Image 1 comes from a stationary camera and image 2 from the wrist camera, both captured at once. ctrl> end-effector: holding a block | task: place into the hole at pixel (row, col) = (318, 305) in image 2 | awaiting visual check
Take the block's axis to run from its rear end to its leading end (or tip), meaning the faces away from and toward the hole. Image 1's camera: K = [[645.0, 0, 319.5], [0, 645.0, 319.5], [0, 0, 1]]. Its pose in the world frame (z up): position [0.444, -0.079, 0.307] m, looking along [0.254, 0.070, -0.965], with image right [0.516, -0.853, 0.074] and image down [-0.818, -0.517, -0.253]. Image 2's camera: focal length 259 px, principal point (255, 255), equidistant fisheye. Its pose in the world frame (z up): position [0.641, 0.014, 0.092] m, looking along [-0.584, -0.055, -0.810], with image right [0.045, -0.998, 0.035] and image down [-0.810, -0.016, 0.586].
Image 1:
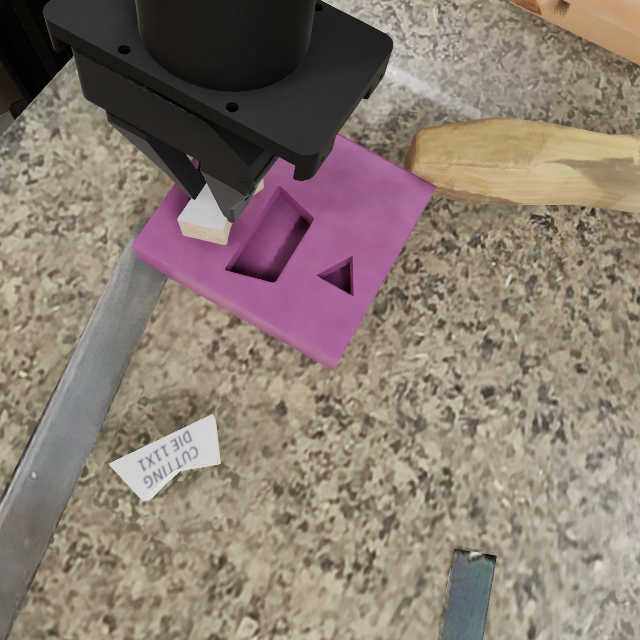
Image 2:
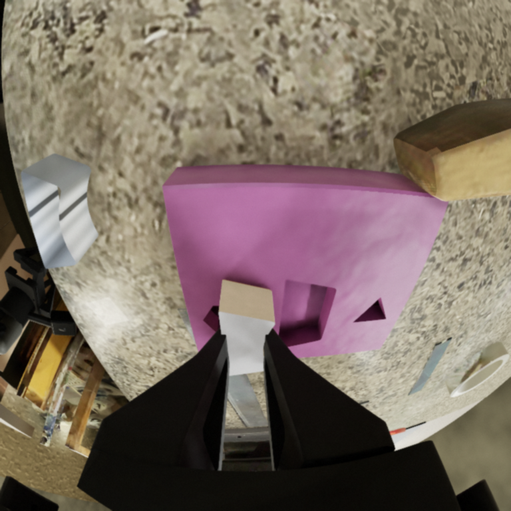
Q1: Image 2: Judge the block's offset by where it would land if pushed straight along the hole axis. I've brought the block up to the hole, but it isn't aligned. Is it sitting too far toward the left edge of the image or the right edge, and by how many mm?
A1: The left edge, 27.1 mm
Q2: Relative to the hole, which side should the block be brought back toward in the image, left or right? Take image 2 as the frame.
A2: Right
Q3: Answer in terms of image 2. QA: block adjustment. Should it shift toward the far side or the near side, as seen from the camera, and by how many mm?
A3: Far side, 6.8 mm
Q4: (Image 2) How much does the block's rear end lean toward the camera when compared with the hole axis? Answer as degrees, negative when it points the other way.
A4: 1
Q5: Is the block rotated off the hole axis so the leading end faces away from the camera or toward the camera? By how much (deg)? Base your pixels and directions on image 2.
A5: 1 deg away
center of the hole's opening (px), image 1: (273, 238)
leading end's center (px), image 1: (227, 205)
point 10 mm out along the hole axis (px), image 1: (273, 230)
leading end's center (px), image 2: (248, 318)
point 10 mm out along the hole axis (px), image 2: (308, 334)
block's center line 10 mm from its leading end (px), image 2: (248, 334)
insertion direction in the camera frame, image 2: [-0.03, -0.59, 0.81]
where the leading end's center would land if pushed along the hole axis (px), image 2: (248, 316)
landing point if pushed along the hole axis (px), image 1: (227, 206)
